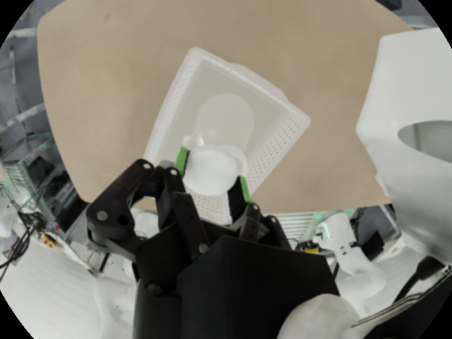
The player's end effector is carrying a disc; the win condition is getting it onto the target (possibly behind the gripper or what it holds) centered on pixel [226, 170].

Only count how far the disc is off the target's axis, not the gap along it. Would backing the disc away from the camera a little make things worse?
No
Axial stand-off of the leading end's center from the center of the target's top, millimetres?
7 mm
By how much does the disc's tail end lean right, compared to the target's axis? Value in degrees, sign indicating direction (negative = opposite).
2
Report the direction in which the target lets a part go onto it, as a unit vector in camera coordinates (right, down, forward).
[0.00, -0.56, 0.83]
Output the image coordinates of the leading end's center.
(209, 167)
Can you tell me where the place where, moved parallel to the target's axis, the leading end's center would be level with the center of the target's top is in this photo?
(210, 164)
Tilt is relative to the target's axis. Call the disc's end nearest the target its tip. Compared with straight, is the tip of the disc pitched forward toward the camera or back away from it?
The tip is pitched forward toward the camera.
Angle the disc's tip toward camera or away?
away
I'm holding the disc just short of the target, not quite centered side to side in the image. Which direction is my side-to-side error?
Leftward.
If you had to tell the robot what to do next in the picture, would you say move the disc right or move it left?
I'd say move it right.
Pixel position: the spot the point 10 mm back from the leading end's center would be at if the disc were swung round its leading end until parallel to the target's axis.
(209, 173)
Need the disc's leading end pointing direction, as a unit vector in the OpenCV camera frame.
[-0.03, -0.60, 0.80]
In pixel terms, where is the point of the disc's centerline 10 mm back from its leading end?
(209, 174)
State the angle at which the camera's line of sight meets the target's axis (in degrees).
34
